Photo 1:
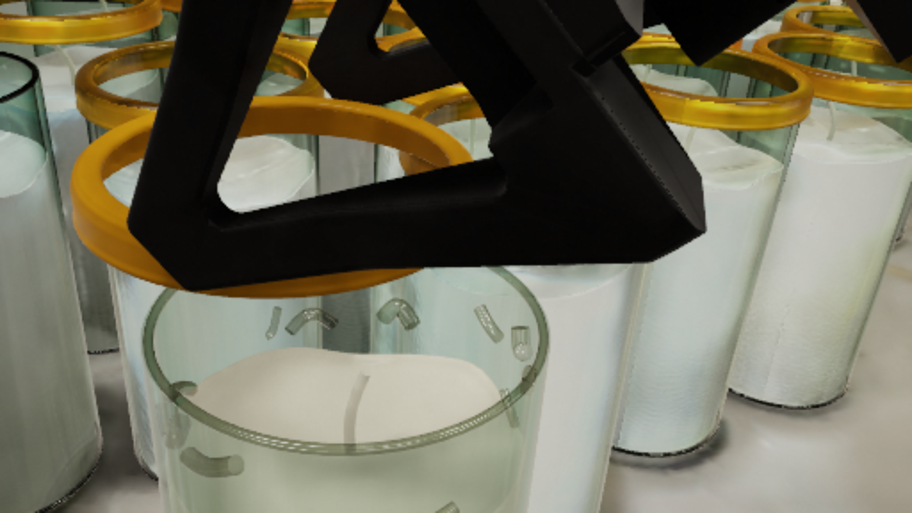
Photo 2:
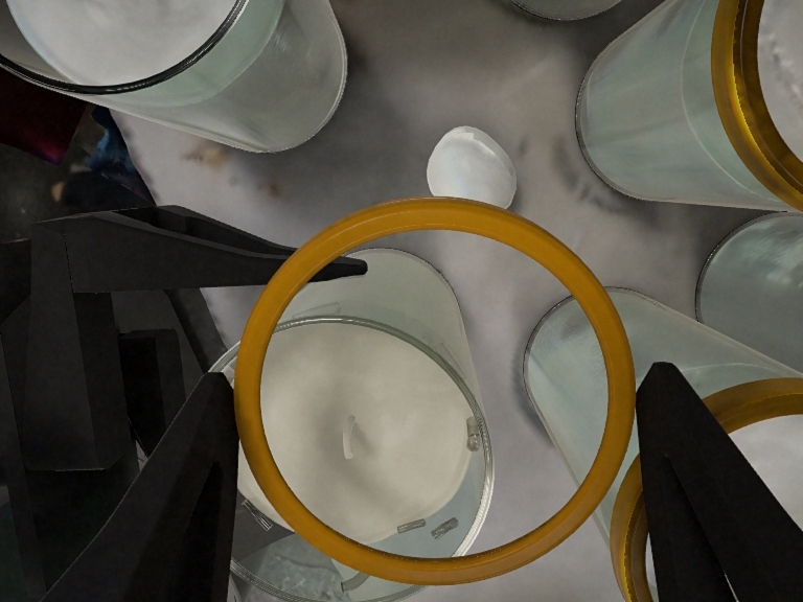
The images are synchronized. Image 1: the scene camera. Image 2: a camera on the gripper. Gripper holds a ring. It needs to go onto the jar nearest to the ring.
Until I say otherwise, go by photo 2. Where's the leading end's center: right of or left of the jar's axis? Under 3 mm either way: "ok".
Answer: right
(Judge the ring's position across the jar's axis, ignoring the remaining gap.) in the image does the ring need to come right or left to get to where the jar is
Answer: left
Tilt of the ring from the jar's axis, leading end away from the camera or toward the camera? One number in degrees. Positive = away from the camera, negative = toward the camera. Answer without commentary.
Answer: 0
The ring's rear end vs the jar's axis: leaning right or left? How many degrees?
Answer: 0°
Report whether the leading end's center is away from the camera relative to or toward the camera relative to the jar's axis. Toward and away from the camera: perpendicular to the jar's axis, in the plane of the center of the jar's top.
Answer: toward
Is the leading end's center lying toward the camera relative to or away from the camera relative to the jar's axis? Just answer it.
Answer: toward
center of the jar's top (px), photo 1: (351, 314)
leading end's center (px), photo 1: (284, 199)
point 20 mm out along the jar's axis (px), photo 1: (352, 211)
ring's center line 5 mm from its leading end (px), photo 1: (283, 175)
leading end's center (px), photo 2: (432, 390)
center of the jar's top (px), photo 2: (334, 470)
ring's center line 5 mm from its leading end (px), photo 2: (432, 398)
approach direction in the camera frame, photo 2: [0.04, -0.18, 0.98]
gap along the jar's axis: 9 mm
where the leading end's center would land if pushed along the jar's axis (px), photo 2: (431, 376)
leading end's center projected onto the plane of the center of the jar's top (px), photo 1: (285, 241)
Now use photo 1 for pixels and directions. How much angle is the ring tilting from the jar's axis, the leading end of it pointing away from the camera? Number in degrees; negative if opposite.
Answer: -1
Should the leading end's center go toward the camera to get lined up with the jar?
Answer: yes
